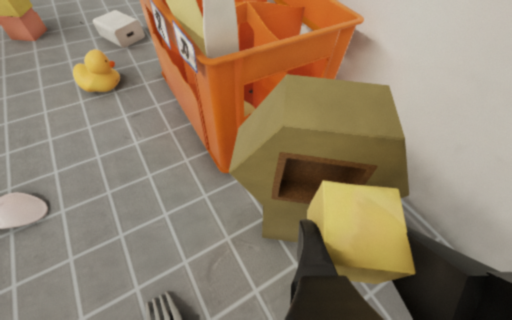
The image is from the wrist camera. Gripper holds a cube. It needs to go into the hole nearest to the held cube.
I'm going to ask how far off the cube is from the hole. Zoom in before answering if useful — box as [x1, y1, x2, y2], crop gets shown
[210, 40, 490, 320]
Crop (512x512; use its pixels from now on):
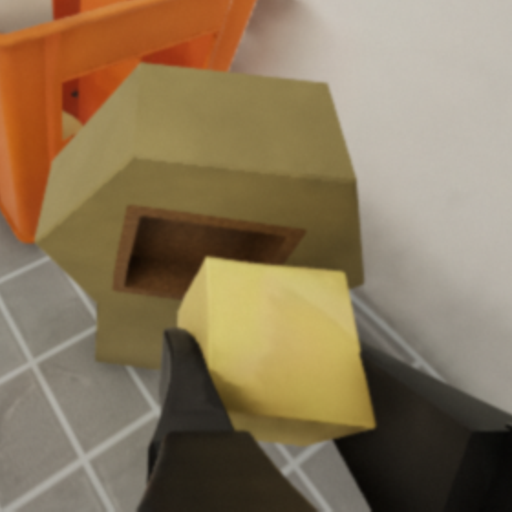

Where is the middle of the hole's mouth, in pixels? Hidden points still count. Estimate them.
(196, 264)

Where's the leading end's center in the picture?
(251, 291)

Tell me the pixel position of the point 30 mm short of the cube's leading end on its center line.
(264, 408)

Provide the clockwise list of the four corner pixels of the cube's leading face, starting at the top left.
(205, 255), (349, 270), (287, 320), (175, 308)

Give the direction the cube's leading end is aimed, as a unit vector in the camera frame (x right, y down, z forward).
[0.10, -0.84, 0.53]

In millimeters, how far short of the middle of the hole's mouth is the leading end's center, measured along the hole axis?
9.8 mm

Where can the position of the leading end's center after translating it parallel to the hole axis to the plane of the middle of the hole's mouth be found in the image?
(248, 260)

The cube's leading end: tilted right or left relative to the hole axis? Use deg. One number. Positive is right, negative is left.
0

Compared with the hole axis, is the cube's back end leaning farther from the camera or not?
yes

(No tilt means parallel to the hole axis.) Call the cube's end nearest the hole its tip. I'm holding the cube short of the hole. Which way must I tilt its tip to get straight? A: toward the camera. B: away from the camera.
B

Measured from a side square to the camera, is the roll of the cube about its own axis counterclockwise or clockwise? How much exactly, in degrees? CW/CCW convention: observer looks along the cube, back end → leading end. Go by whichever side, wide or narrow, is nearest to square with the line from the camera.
clockwise, 22°
